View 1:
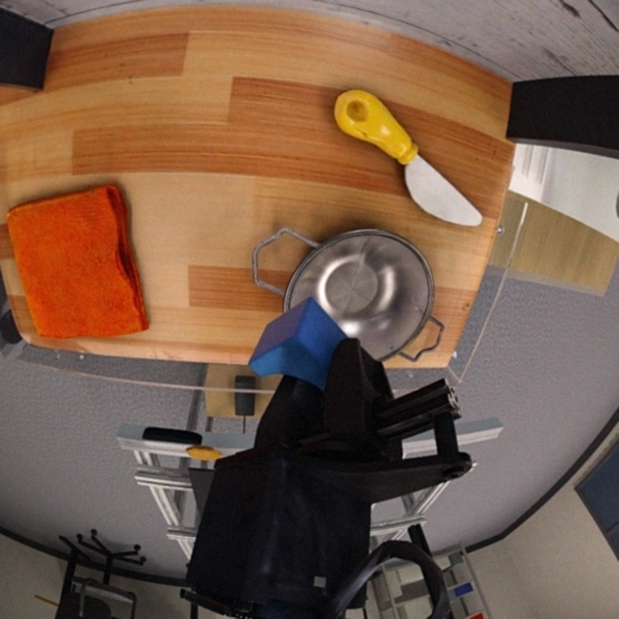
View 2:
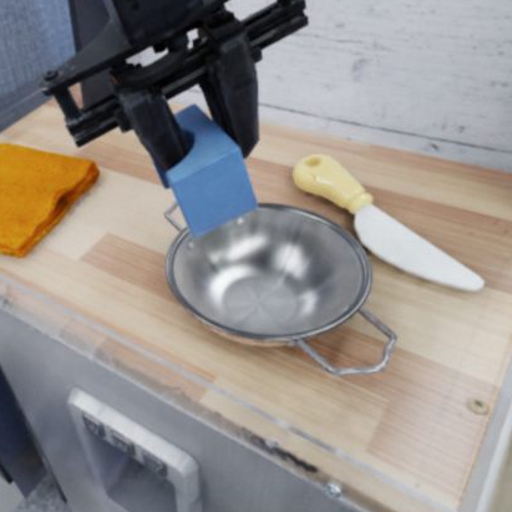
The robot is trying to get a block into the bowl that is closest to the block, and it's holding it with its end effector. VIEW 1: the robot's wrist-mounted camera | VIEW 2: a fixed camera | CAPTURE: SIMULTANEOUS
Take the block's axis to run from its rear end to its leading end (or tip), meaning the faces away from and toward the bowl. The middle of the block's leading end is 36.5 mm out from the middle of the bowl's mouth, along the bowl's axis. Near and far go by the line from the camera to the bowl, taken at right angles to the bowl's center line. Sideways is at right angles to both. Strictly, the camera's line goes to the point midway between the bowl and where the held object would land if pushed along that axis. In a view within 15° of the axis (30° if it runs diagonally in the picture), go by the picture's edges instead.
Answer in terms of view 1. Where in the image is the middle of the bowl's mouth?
(363, 307)

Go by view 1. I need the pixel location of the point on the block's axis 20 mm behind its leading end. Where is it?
(320, 379)

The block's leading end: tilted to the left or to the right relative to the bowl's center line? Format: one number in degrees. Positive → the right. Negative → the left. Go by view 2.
18

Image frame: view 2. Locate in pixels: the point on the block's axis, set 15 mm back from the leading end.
(194, 167)

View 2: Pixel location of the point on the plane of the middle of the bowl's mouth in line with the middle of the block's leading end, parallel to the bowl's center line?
(205, 253)

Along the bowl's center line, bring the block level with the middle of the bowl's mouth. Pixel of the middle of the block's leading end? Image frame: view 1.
(315, 315)

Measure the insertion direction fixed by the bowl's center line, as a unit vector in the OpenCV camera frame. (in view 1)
[-0.13, -0.47, 0.87]

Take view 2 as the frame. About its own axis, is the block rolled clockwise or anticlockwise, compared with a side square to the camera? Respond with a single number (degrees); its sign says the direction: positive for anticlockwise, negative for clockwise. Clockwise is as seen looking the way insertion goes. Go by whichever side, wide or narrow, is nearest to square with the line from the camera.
6

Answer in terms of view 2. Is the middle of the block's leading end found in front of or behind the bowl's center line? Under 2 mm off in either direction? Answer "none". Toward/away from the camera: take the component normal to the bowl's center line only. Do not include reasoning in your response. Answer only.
Behind

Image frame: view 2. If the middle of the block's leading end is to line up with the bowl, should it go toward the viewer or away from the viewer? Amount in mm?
6.1 mm toward

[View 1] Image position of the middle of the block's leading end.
(326, 351)

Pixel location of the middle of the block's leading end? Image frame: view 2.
(205, 194)

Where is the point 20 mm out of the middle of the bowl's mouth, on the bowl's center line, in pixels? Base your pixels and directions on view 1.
(373, 324)

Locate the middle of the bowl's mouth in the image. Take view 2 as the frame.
(264, 263)

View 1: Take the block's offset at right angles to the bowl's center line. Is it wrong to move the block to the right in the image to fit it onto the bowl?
No

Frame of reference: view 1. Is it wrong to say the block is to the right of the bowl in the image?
Yes

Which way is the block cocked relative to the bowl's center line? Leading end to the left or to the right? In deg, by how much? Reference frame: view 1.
18 degrees right

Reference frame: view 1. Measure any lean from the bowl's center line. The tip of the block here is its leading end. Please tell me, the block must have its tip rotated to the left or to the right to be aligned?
To the left.
